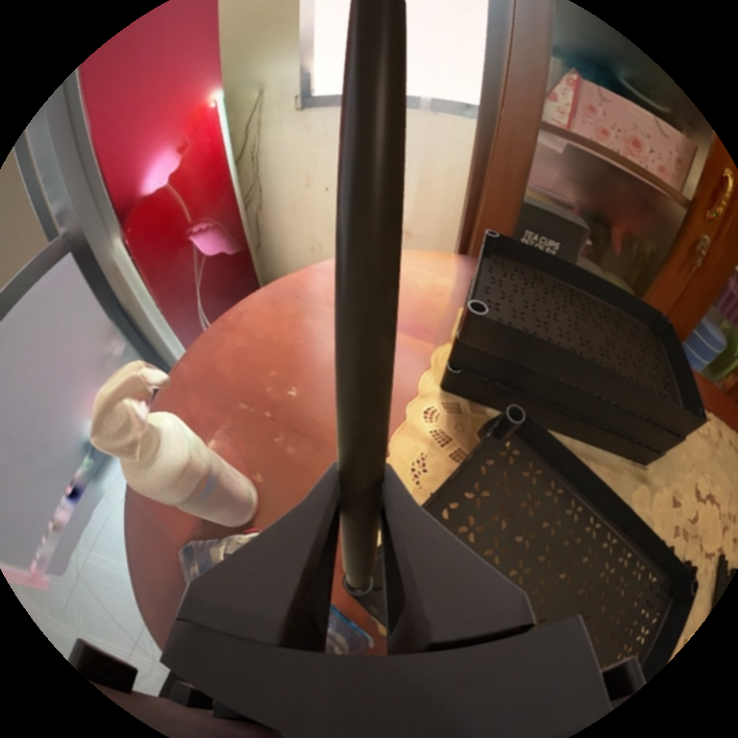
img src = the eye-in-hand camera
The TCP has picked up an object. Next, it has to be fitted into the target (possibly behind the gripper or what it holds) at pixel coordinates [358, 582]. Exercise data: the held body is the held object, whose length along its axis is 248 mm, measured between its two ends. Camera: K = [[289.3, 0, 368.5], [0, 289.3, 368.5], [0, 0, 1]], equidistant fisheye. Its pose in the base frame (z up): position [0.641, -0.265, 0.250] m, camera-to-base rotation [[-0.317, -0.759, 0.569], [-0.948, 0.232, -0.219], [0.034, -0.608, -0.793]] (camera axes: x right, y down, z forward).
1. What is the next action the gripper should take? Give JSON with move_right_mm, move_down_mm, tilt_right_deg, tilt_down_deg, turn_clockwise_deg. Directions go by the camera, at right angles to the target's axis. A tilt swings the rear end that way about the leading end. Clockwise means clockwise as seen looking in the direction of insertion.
{"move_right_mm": -0.3, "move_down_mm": 2.7, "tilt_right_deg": 0, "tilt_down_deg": 29, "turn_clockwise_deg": 0}
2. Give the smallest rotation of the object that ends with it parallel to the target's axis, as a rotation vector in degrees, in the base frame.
[-9, -27, 0]
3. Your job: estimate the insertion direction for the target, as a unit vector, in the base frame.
[0.00, 0.00, -1.00]
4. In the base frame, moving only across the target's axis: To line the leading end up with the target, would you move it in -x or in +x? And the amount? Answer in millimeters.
-x, 2.5 mm
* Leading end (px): [358, 578]
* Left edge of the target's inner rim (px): [346, 582]
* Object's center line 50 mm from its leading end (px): [359, 534]
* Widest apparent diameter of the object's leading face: 24 px
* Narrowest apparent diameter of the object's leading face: 20 px
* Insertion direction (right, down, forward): [-0.03, 0.61, 0.79]
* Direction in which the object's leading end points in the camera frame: [-0.03, 0.91, 0.40]
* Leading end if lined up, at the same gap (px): [358, 583]
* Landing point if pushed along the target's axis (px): [358, 578]
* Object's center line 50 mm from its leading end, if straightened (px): [359, 586]
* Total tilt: 29°
